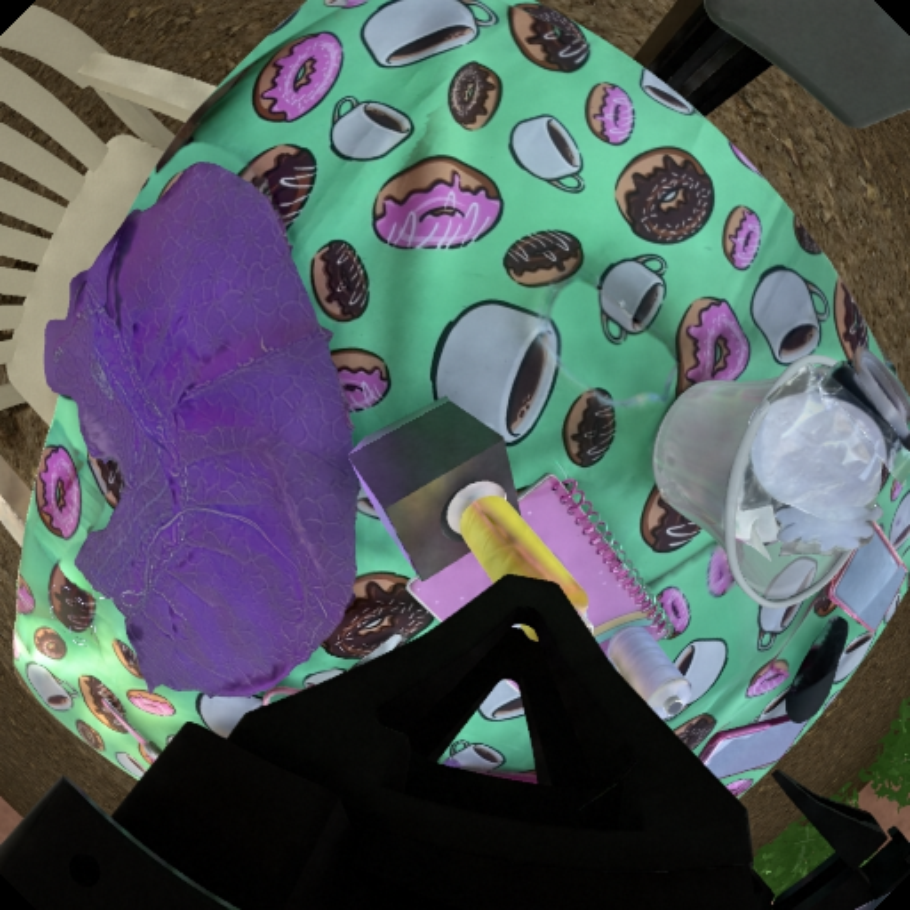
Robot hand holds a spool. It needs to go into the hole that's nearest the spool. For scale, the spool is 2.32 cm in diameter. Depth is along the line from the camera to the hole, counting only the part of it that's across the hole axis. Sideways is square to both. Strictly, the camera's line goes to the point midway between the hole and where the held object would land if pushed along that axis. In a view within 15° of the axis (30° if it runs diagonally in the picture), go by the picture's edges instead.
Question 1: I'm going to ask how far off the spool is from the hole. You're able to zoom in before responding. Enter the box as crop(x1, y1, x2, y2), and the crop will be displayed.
crop(400, 420, 590, 610)
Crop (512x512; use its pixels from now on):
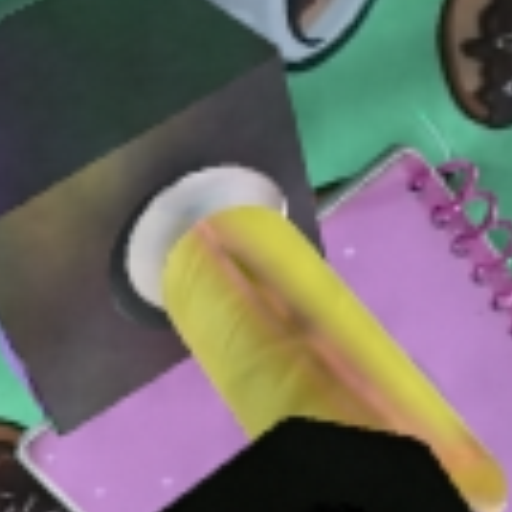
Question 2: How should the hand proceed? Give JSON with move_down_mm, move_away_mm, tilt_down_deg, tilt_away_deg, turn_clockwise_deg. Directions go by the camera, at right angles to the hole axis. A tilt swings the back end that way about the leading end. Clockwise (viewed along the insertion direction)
{"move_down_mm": 2.2, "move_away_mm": 5.9, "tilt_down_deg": -6, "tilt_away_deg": 6, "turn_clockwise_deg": 0}
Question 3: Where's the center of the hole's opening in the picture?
[193, 249]
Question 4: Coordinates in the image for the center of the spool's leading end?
[206, 239]
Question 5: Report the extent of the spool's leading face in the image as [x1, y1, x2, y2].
[125, 162, 284, 309]
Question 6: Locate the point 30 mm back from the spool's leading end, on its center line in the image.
[313, 381]
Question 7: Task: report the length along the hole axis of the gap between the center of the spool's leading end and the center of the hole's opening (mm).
5.8 mm
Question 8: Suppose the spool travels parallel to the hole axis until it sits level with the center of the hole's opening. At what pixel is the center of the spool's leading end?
[184, 217]
